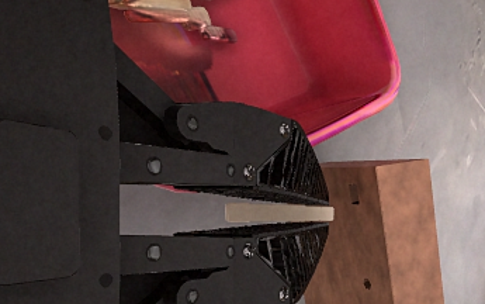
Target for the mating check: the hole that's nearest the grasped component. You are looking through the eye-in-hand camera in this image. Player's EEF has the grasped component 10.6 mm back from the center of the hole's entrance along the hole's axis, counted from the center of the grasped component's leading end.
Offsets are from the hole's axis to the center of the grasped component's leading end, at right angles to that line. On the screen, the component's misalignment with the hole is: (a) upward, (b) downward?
(b) downward
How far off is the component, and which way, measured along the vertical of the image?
6.8 mm toward the bottom
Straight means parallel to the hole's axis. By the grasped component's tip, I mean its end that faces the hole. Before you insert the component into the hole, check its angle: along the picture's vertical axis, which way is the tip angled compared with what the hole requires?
Down
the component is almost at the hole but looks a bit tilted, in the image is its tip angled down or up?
its tip is angled down.
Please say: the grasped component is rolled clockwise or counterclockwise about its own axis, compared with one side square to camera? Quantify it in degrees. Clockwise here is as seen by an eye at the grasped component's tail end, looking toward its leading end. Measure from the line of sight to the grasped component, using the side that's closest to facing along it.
Unclear from this view: probably between 14.0 deg clockwise and 25.0 deg counterclockwise. I'd look again from closer, or from another side.
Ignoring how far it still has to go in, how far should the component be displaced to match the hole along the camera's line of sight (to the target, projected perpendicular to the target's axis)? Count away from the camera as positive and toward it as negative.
-5.3 mm
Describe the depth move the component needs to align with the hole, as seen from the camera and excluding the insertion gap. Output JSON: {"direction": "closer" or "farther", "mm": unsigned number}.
{"direction": "closer", "mm": 5.3}
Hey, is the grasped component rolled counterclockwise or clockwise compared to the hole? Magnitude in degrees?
Hard to tell from this view: somewhere between 32.0 deg clockwise and 7.0 deg counterclockwise. A closer look or another angle would help.
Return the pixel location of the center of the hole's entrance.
(354, 194)
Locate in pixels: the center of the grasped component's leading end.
(332, 213)
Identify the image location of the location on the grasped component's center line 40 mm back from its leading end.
(242, 212)
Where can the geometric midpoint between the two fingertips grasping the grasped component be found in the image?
(319, 213)
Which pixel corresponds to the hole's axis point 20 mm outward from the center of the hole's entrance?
(315, 201)
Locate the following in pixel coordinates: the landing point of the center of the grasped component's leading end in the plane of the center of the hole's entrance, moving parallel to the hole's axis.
(351, 209)
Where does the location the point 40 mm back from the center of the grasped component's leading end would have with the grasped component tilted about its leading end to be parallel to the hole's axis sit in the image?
(244, 233)
